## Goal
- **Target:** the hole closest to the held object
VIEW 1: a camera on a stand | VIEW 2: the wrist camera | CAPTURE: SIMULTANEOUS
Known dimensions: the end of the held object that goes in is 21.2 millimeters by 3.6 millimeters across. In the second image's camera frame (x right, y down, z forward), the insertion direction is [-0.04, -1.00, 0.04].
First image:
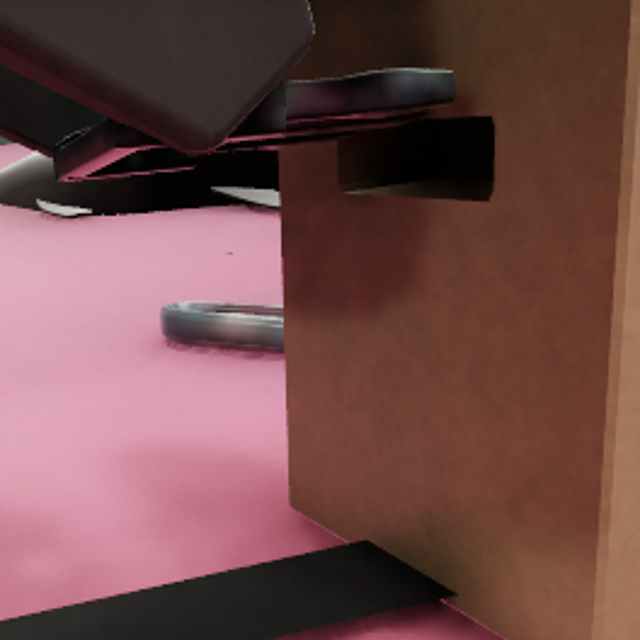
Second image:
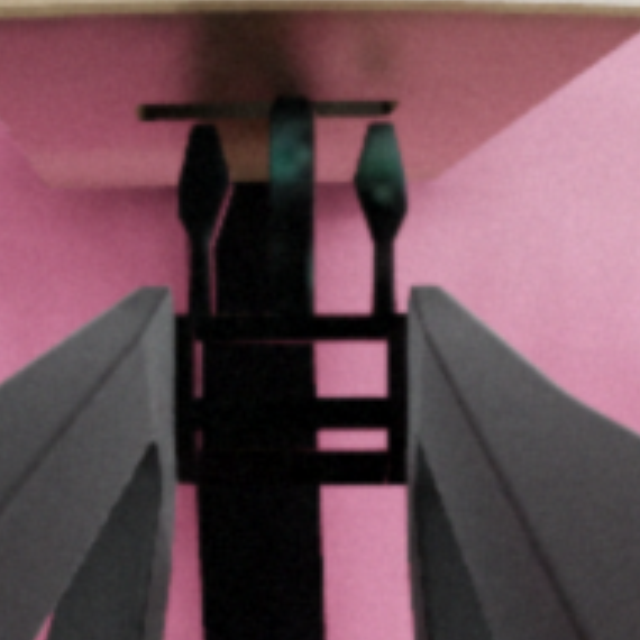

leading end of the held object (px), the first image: (418, 104)
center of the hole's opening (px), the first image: (407, 158)
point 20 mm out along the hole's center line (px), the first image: (231, 185)
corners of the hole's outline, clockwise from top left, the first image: (337, 123), (495, 115), (493, 202), (338, 193)
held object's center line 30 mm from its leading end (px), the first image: (136, 130)
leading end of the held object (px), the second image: (292, 100)
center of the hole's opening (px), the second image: (266, 110)
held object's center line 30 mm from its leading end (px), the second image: (292, 422)
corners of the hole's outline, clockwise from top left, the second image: (134, 104), (402, 100), (388, 116), (137, 121)
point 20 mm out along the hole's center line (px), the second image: (273, 314)
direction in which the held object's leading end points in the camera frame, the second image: [0.00, -1.00, 0.08]
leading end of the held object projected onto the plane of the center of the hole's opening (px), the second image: (292, 97)
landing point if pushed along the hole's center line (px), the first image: (420, 104)

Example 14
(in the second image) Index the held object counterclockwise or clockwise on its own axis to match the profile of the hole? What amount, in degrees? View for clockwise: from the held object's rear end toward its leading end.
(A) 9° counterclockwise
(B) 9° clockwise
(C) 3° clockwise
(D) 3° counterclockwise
B

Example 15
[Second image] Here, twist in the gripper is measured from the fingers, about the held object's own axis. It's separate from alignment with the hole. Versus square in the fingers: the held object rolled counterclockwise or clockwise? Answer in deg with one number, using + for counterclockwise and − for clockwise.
2

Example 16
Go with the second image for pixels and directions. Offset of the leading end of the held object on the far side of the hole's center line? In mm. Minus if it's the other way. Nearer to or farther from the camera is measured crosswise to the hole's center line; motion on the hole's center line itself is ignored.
-5.2

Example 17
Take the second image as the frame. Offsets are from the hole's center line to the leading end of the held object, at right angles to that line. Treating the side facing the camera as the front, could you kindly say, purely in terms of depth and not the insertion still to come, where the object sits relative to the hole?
In front of it

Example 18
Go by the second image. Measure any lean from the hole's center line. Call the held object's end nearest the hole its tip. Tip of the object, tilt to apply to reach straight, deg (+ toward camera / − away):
3°

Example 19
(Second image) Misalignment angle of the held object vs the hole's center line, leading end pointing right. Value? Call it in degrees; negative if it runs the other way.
2

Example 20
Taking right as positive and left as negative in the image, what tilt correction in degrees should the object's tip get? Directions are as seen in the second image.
-2°

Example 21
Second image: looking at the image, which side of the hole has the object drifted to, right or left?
right

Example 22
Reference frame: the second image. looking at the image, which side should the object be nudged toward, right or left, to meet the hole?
left

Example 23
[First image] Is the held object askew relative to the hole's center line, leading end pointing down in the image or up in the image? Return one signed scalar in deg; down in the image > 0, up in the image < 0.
3

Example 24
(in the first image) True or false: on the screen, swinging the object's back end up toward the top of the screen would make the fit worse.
True
